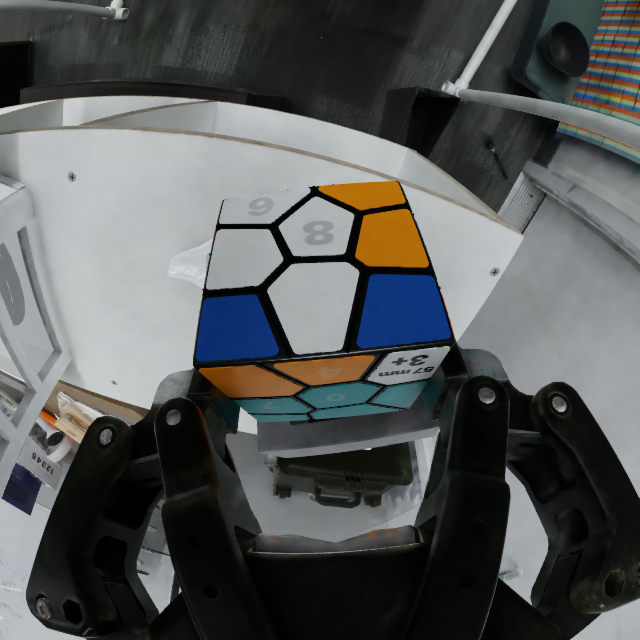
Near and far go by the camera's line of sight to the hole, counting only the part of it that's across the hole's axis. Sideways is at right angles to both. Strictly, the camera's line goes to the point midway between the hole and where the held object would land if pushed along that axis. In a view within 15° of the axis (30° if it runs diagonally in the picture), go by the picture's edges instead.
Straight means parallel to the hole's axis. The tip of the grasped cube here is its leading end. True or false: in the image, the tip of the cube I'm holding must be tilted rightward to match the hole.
True

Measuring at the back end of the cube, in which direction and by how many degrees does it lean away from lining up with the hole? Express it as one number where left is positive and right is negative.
-10°

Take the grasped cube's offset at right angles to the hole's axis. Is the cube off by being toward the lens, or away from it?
Toward the lens, 10.1 mm.
